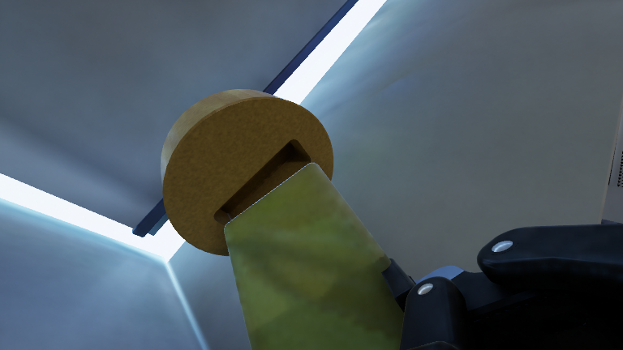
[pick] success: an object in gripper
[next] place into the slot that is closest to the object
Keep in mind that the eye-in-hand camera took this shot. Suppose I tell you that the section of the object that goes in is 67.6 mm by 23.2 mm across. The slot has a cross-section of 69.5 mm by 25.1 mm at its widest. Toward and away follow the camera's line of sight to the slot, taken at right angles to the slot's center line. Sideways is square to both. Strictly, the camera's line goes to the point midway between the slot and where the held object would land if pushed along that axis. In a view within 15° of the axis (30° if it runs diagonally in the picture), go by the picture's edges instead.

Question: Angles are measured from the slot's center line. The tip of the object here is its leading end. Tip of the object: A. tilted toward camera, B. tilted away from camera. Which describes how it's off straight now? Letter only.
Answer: A
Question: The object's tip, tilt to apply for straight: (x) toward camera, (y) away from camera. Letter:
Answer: y
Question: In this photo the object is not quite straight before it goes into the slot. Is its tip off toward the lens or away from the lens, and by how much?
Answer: Toward the lens, 10°
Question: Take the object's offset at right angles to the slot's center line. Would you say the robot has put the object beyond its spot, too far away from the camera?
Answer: Yes
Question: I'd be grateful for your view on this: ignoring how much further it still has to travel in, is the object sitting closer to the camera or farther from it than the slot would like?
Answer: farther
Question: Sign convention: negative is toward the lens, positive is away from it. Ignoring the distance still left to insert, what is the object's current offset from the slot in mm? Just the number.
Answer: 4.7
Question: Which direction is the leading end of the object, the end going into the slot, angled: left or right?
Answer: right
